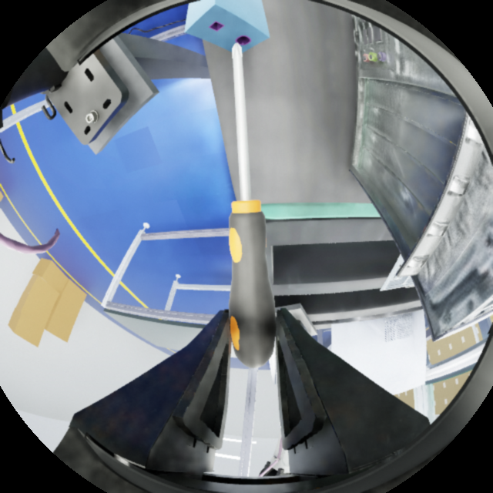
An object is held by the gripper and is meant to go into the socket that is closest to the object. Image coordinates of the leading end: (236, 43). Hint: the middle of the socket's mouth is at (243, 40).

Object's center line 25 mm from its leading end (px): (238, 80)
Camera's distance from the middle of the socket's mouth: 11.2 cm
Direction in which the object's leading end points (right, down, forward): [-0.06, -0.97, -0.25]
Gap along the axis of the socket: 2.1 mm
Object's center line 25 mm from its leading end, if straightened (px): (239, 79)
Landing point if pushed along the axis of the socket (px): (236, 41)
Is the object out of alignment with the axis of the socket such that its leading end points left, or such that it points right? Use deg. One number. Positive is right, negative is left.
0
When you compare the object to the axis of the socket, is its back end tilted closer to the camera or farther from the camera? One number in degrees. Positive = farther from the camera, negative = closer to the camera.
1
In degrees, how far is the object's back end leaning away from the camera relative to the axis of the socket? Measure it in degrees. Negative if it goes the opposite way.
1
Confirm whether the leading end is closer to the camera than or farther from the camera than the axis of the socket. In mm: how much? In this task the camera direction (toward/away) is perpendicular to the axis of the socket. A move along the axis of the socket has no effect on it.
0.3 mm farther
